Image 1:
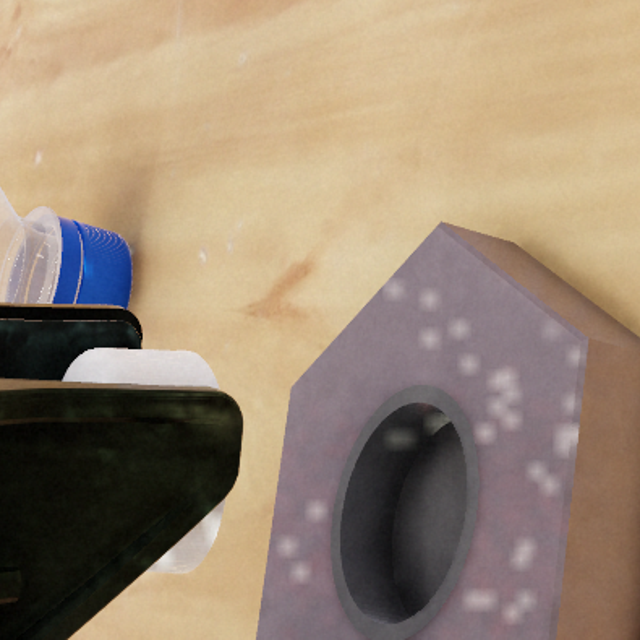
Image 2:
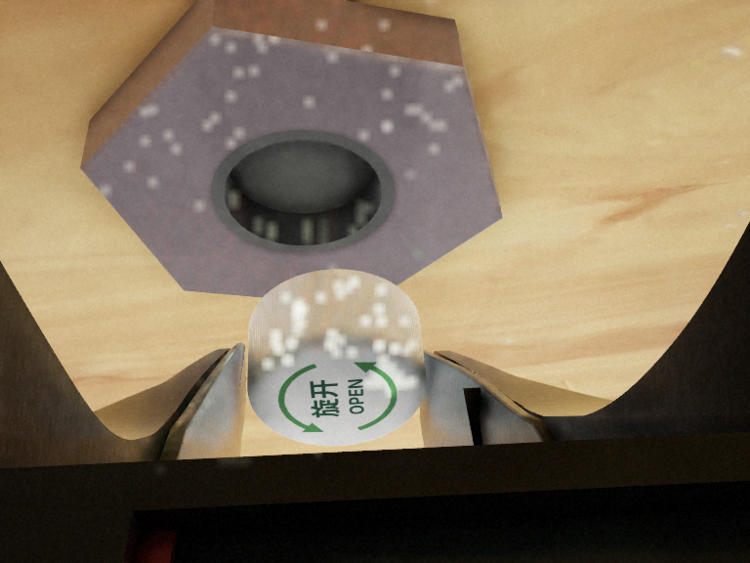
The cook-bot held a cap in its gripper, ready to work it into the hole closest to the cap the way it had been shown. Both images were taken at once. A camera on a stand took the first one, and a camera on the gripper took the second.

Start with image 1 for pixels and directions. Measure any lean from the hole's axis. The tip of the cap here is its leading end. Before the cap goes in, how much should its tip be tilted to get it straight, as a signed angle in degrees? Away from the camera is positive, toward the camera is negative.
+2.1°
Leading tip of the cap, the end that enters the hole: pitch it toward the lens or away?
Away
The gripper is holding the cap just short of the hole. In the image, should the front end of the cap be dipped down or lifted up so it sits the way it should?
down
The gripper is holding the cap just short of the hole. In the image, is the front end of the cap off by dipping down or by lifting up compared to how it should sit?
up
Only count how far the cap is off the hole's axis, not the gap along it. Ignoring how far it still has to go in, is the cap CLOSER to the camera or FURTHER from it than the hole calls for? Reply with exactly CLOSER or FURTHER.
FURTHER
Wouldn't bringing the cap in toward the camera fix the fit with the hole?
Yes
